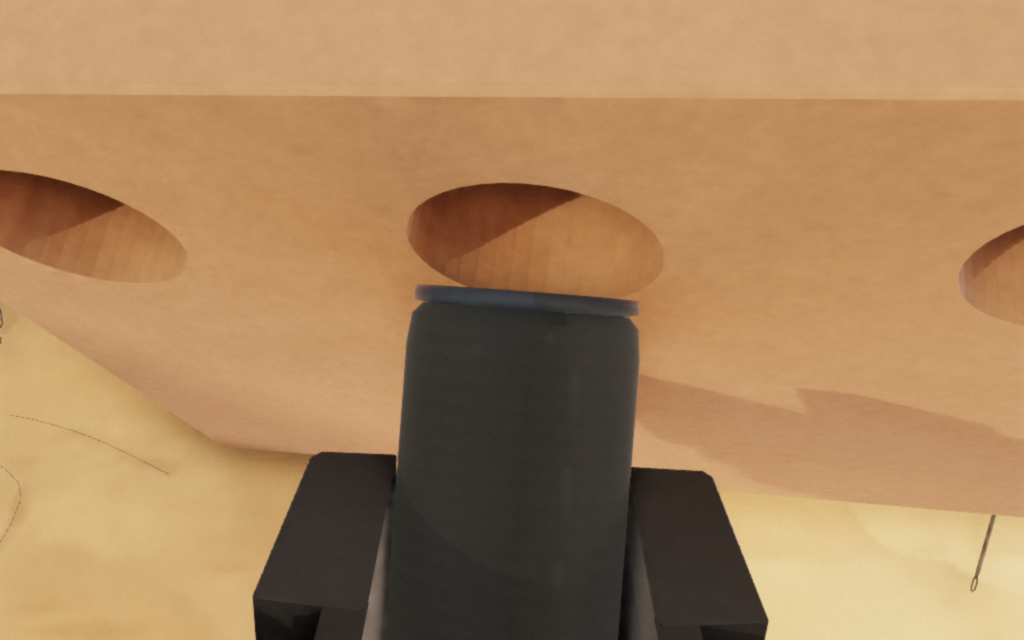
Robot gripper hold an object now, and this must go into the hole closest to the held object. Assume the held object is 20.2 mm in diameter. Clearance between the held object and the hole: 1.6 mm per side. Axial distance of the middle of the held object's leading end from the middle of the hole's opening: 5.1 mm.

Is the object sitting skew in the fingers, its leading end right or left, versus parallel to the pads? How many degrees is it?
left, 0.2 deg
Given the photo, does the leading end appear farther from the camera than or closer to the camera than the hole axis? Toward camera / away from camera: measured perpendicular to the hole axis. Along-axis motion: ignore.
closer
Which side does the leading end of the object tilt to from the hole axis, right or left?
left
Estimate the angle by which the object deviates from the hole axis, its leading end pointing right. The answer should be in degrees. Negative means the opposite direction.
-3.7
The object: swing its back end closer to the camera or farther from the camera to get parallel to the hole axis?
closer
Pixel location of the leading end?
(527, 293)
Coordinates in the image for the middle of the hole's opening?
(534, 250)
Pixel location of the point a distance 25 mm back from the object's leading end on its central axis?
(505, 579)
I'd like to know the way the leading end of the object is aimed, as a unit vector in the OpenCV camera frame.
[0.08, -1.00, -0.01]
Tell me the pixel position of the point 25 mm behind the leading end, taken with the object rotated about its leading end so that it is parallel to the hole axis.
(485, 586)
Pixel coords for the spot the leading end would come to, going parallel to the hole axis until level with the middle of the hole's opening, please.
(534, 241)
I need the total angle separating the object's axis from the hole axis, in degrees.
23.4 deg
